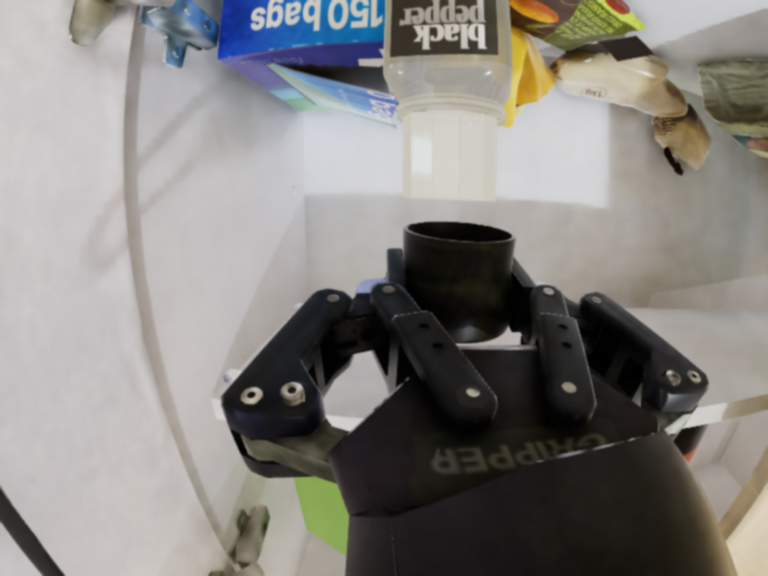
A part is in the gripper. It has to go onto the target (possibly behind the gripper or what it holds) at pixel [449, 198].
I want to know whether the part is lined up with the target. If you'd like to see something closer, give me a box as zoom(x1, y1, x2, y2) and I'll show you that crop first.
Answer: zoom(380, 180, 580, 380)
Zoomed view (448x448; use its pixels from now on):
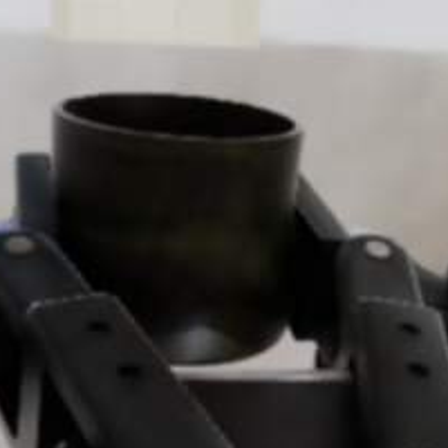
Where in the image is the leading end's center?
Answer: (179,111)
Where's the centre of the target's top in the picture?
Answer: (155,41)
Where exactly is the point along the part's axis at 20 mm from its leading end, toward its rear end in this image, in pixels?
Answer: (171,216)
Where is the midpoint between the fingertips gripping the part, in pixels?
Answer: (153,191)
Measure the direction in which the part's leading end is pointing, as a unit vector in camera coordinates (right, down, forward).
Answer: [0.01, -0.94, -0.34]
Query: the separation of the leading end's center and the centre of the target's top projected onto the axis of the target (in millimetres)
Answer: 12
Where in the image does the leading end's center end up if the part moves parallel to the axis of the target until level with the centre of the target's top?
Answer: (181,44)
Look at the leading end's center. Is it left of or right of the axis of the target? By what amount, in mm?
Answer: 5 mm right
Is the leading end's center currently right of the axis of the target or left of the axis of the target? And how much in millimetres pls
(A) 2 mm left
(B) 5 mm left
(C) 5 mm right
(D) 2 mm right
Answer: C
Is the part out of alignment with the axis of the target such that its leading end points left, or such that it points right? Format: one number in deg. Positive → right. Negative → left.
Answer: 1
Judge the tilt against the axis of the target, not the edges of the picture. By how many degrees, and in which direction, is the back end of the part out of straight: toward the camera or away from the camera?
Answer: 3°, away from the camera
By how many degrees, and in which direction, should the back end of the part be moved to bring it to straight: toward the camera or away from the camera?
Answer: 3°, toward the camera
